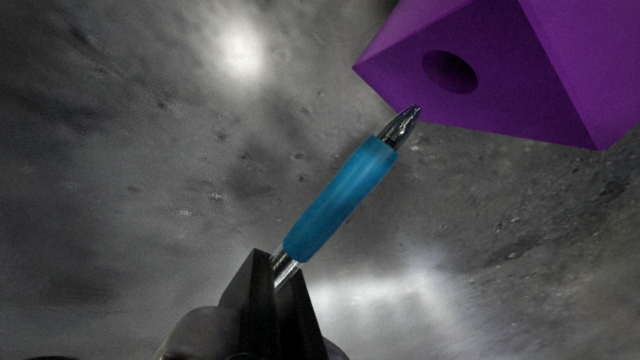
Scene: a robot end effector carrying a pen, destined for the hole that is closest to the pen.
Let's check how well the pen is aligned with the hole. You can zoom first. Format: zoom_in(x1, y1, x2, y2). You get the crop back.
zoom_in(250, 10, 510, 270)
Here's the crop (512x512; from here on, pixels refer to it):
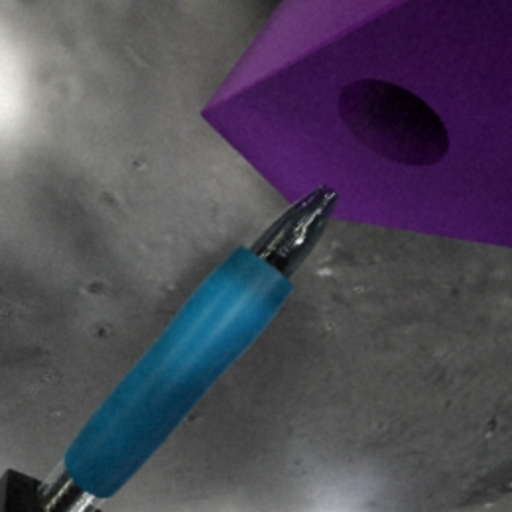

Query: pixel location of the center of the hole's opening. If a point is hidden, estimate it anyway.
[388, 125]

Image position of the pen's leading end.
[330, 191]

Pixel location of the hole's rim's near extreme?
[415, 95]

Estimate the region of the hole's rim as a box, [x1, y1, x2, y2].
[337, 79, 449, 166]

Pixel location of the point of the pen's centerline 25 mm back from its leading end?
[206, 337]

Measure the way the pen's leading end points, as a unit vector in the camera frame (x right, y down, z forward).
[0.60, -0.76, -0.23]

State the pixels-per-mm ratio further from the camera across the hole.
5.1

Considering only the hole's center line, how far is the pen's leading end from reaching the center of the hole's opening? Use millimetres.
7 mm

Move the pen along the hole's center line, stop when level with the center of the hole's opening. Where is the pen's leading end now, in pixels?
[373, 141]

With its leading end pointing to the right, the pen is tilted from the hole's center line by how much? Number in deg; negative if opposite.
-1

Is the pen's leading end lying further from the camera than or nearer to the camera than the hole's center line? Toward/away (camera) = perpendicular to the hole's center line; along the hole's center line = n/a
Further

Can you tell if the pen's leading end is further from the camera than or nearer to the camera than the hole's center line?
Further
